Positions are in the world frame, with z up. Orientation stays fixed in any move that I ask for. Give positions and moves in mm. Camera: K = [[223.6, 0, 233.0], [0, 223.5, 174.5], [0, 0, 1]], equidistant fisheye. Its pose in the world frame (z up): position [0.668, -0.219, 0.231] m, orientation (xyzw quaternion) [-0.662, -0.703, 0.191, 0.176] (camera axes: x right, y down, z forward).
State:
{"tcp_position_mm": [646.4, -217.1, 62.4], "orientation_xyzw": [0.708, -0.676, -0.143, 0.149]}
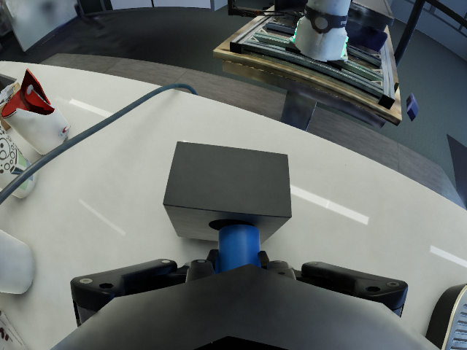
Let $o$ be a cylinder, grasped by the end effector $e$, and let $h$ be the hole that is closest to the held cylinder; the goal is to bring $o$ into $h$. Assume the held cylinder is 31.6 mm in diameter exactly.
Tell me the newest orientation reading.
[0.708, -0.676, -0.143, 0.149]
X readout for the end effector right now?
646.4
